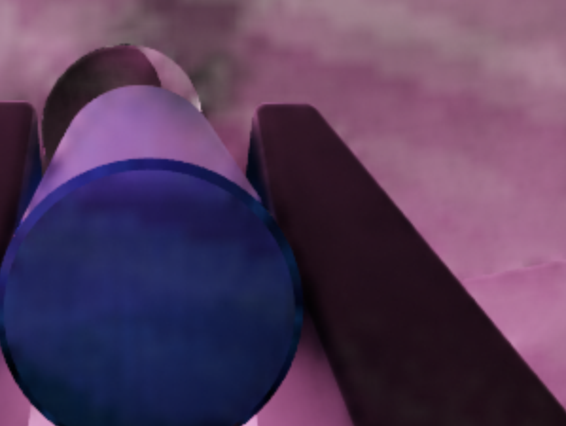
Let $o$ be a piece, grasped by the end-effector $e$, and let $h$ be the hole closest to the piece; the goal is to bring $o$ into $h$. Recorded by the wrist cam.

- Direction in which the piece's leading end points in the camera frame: [0.00, -0.14, 0.99]
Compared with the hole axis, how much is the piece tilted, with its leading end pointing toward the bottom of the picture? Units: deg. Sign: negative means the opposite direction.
4
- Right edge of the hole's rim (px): (201, 123)
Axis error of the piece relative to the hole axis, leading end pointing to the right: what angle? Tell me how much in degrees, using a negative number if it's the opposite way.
15
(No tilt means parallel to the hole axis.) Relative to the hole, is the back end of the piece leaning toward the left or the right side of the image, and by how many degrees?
Toward the left side, 15 degrees
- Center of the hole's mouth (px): (123, 127)
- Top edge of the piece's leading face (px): (140, 84)
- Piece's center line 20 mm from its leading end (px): (142, 204)
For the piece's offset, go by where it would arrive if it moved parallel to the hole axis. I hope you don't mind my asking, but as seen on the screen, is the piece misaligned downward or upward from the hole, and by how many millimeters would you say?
Downward, 2.6 mm
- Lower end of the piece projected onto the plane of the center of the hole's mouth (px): (122, 151)
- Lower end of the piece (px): (139, 165)
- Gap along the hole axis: 6.8 mm
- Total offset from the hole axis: 2.6 mm
